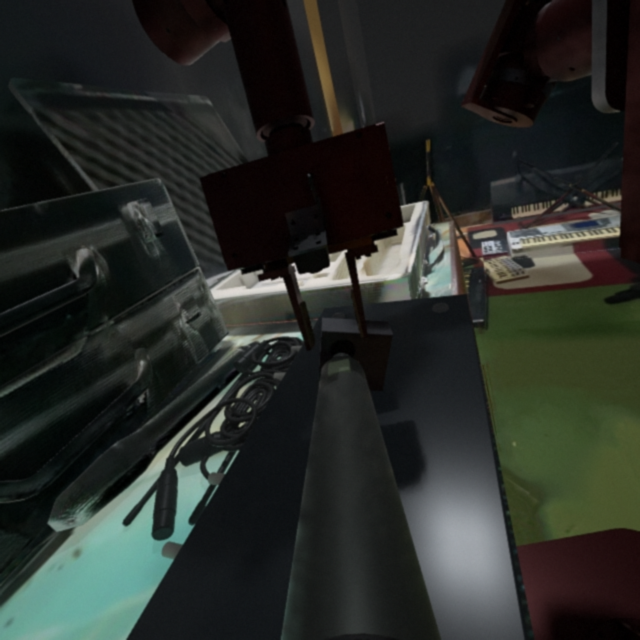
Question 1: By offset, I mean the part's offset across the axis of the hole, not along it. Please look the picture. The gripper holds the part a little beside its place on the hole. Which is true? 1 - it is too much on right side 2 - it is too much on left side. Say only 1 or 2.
2

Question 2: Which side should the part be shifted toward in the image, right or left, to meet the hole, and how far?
Right, 1.9 mm

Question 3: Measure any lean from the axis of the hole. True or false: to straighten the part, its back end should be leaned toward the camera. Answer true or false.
false

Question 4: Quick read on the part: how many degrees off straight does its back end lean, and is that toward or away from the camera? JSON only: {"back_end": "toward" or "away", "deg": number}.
{"back_end": "toward", "deg": 16}

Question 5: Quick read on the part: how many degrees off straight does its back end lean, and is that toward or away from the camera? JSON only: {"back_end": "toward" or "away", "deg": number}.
{"back_end": "toward", "deg": 16}

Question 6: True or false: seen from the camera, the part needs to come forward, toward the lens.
True
